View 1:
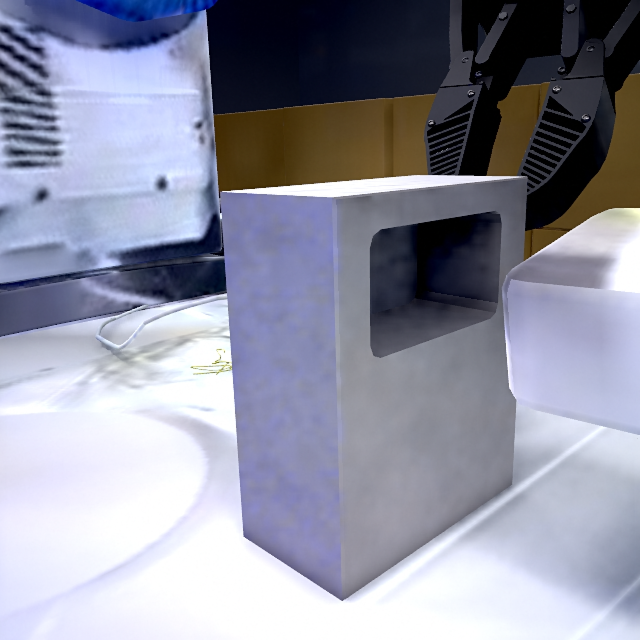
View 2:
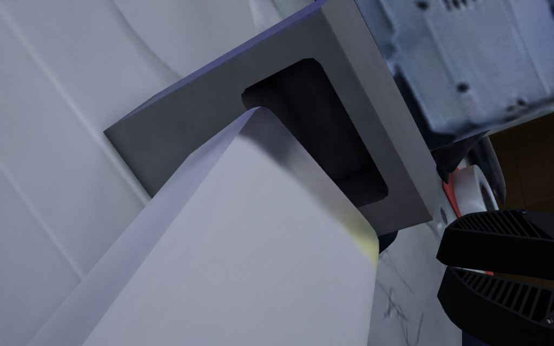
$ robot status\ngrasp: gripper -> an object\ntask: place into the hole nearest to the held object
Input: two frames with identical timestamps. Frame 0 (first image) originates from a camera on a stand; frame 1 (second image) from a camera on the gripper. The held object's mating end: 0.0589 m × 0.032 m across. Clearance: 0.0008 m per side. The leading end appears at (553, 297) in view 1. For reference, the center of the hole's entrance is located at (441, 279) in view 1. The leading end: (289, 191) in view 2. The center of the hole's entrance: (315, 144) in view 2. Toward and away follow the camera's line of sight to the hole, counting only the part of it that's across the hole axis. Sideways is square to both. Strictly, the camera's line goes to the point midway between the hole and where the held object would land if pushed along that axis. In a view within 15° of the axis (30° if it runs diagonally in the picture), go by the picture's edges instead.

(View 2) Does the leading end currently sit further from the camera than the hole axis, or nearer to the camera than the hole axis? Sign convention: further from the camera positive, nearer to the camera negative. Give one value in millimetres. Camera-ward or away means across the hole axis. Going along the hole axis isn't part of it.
0
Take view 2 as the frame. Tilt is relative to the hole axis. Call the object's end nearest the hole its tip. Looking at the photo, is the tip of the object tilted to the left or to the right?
To the left.
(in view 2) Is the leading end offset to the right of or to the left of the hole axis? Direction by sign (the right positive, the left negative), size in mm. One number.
0
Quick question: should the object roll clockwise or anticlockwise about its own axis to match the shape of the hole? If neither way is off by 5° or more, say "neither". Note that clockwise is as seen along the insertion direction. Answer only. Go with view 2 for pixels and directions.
Clockwise
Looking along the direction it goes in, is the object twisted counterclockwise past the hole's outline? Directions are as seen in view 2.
Yes.
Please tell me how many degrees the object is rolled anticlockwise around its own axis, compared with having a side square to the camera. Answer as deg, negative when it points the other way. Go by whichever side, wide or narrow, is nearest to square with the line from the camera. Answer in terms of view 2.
-30
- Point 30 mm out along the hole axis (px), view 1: (540, 293)
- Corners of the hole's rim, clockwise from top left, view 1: (369, 231), (502, 209), (497, 316), (370, 361)
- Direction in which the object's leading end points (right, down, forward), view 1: [-0.71, -0.12, 0.69]
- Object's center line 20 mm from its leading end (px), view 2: (273, 229)
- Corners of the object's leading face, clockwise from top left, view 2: (201, 154), (268, 102), (378, 230), (306, 266)
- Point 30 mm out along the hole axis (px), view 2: (293, 185)
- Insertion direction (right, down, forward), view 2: [0.29, -0.48, 0.82]
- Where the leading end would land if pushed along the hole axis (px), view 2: (314, 145)
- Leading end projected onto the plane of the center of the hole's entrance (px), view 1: (441, 280)
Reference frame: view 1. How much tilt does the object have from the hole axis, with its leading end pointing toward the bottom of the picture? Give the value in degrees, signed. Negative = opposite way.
2
